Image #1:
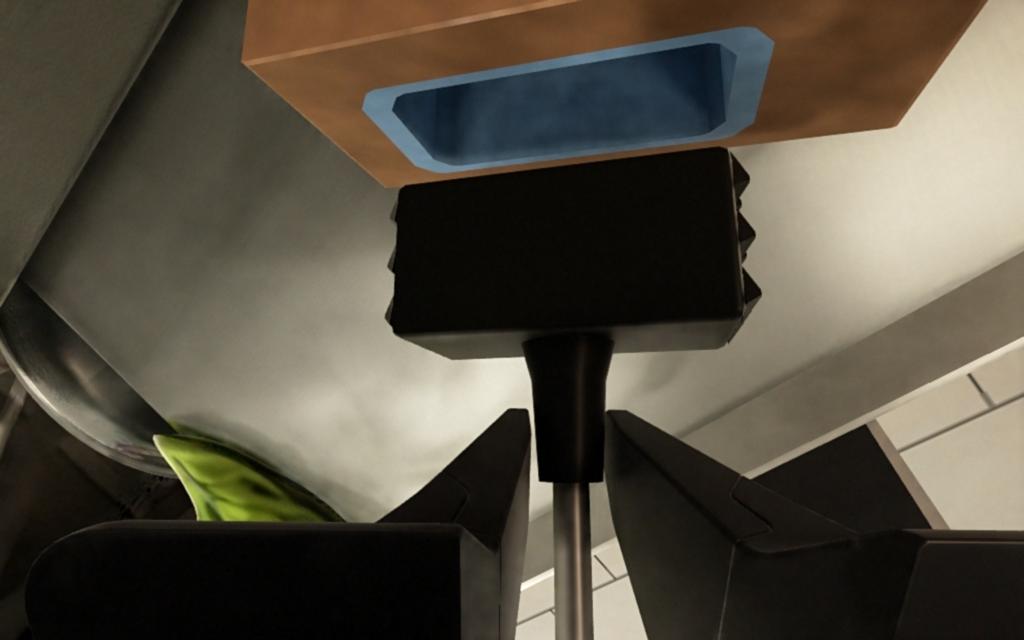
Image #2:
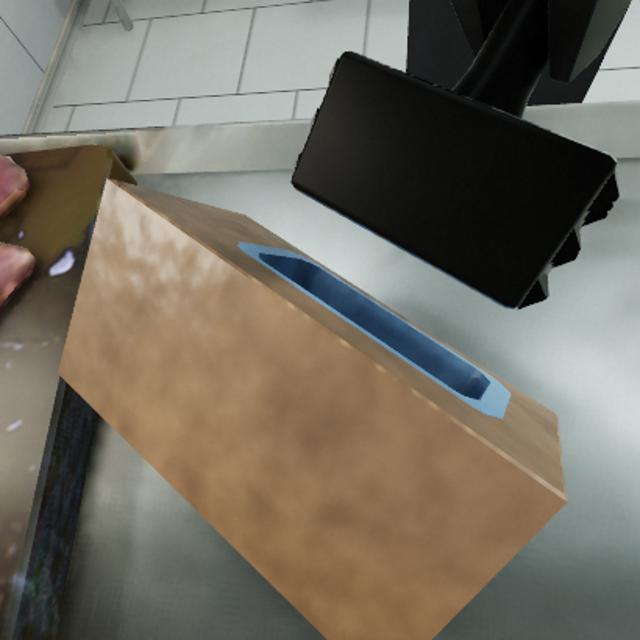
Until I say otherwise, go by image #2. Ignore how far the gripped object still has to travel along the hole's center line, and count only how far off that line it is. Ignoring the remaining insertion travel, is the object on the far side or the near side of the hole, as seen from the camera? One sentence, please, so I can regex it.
It is on the near side.
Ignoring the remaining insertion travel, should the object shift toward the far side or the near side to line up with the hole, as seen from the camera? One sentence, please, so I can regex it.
It should shift toward the far side.
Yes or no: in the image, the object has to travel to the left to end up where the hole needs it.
No
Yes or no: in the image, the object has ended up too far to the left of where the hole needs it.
Yes
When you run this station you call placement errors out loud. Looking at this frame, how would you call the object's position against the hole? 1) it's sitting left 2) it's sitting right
1
